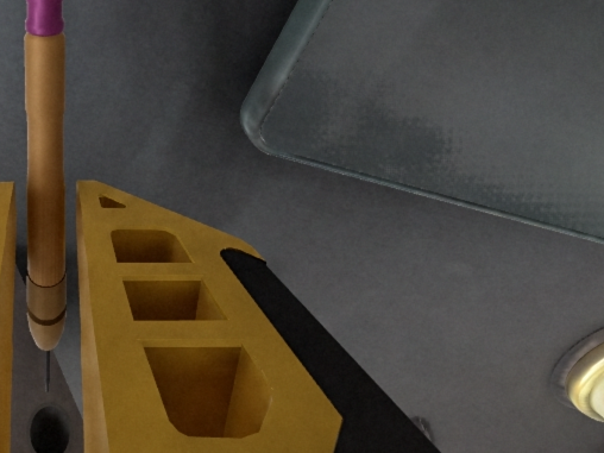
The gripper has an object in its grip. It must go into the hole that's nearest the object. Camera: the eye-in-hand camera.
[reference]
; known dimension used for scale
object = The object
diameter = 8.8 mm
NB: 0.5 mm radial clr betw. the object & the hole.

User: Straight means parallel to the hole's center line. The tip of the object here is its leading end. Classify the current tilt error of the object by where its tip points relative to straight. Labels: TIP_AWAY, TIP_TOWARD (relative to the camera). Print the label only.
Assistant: TIP_TOWARD
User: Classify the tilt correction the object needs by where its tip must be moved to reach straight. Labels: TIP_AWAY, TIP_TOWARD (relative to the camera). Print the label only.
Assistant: TIP_AWAY
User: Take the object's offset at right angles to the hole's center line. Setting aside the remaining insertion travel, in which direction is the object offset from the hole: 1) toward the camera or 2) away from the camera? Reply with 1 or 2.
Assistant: 2
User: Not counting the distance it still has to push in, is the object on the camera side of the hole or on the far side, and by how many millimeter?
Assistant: On the far side, 1 mm.
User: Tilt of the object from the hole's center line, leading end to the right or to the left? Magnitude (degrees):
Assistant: 0 degrees
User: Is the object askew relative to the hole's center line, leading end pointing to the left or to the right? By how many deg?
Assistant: 0 degrees
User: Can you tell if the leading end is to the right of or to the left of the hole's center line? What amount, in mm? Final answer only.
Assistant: 0 mm
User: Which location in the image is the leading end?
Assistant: [47, 391]
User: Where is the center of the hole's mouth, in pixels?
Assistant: [49, 431]
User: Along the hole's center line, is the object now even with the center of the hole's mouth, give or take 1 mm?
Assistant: no
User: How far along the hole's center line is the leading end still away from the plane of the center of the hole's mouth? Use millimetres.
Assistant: 15 mm
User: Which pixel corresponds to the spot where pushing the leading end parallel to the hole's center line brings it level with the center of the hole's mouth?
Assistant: [47, 428]
